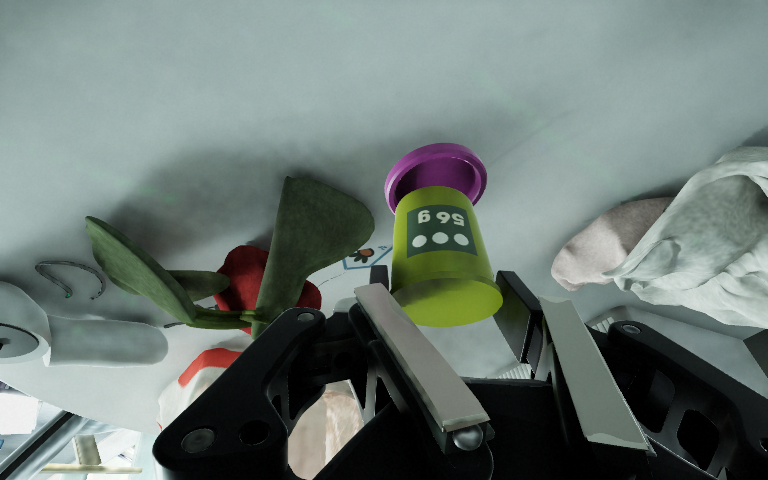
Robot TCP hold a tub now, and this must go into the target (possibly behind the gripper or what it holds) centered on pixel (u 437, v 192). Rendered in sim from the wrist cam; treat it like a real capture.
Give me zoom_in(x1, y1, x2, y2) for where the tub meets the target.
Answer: zoom_in(280, 130, 510, 360)
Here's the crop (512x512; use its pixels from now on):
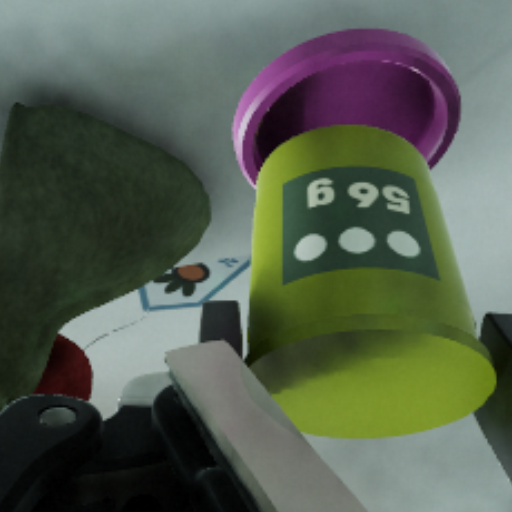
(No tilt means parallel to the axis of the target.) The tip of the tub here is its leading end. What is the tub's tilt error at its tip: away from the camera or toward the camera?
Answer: The tip is off by 2° toward the camera.
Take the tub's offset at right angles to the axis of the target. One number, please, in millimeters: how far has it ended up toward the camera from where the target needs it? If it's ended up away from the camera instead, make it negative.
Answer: -3 mm
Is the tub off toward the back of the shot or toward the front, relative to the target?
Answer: Toward the back
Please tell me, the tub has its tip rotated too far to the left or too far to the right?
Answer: Too far to the right.
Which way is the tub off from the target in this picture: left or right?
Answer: left
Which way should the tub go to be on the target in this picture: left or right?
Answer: right
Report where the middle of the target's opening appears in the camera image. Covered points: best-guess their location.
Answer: (350, 139)
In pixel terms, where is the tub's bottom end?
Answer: (342, 180)
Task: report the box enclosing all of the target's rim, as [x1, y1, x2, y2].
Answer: [254, 62, 444, 203]
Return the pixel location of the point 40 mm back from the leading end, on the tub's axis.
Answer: (352, 345)
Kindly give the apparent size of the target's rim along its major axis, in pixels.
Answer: 195 px
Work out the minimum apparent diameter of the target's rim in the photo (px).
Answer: 133 px
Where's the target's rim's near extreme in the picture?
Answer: (329, 68)
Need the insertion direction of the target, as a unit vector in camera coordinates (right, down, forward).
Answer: [-0.14, -0.77, 0.62]
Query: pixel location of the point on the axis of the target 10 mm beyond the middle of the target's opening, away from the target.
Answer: (360, 171)
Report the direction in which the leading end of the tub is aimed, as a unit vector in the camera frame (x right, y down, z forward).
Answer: [0.02, -0.83, 0.56]
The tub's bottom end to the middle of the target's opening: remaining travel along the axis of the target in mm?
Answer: 9 mm
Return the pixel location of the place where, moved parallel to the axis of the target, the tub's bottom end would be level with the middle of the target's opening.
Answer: (334, 152)
